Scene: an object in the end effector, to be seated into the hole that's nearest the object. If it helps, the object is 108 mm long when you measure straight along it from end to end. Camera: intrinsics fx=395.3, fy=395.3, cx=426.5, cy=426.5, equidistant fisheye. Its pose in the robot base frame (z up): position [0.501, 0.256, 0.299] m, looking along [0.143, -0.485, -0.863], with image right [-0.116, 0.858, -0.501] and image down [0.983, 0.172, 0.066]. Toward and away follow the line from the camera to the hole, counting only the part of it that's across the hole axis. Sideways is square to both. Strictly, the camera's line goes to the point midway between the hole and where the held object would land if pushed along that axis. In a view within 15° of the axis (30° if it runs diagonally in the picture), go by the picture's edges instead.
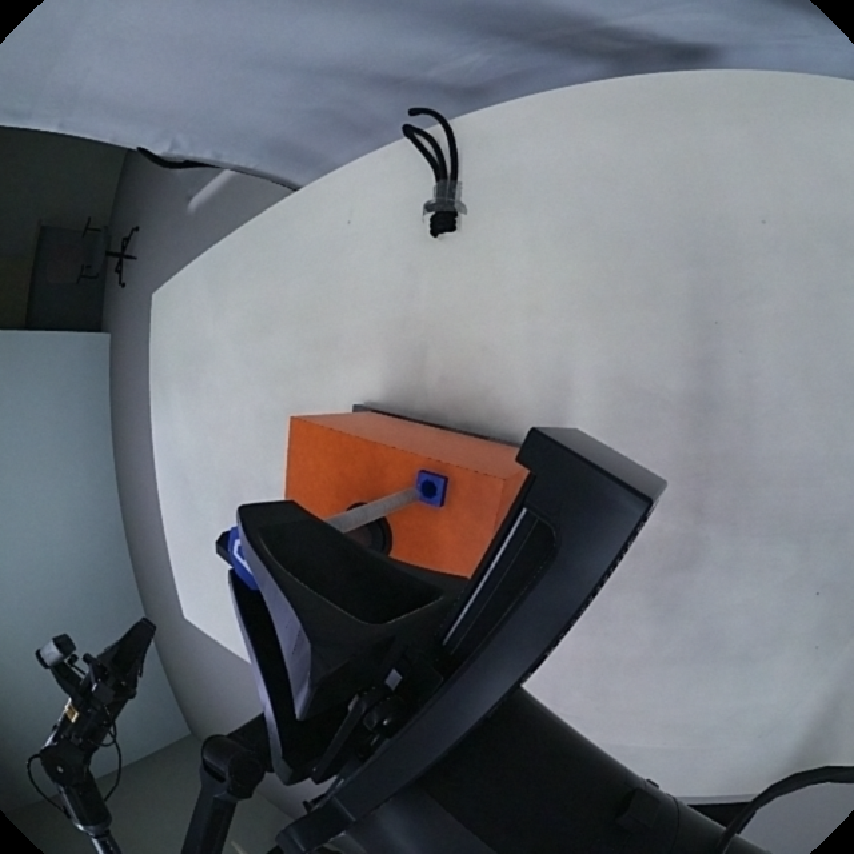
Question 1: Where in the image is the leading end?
(416,493)
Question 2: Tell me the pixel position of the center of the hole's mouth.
(428,489)
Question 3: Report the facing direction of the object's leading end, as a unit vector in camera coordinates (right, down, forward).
[0.49, -0.07, 0.87]
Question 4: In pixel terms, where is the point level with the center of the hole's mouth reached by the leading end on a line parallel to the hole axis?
(425,489)
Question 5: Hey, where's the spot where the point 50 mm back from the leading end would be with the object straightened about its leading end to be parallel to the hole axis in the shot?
(354,517)
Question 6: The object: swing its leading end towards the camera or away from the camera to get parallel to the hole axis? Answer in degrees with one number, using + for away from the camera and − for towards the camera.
-1
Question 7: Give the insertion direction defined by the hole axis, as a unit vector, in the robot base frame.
[0.00, 0.00, -1.00]
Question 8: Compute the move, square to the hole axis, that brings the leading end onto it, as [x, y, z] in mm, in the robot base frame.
[-0.8, 1.7, 0.0]
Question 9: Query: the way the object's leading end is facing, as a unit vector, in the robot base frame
[0.00, -0.02, -1.00]
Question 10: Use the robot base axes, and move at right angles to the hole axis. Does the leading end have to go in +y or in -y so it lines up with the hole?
+y
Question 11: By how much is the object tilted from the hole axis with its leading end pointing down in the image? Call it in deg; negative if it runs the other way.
0
